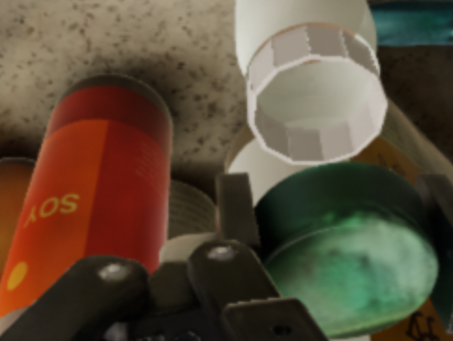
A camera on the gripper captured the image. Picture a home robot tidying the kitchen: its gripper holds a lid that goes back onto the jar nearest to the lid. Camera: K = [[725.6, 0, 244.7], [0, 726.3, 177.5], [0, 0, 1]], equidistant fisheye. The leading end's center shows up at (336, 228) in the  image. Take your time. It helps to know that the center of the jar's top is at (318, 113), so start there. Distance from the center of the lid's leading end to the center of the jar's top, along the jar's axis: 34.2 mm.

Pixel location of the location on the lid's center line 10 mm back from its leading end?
(342, 261)

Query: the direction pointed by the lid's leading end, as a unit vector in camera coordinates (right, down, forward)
[-0.04, -0.68, 0.73]

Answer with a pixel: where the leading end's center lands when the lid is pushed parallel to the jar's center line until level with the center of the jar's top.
(320, 134)

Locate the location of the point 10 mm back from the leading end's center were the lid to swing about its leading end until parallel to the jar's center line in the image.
(341, 261)

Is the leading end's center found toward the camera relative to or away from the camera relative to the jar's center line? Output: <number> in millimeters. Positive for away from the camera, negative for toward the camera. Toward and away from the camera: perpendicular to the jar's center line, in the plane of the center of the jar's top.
+6.9

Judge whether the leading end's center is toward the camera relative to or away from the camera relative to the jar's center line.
away

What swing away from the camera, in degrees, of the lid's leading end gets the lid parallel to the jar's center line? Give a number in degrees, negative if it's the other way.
+1

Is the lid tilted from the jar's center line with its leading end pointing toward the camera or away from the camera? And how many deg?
toward, 1 degree
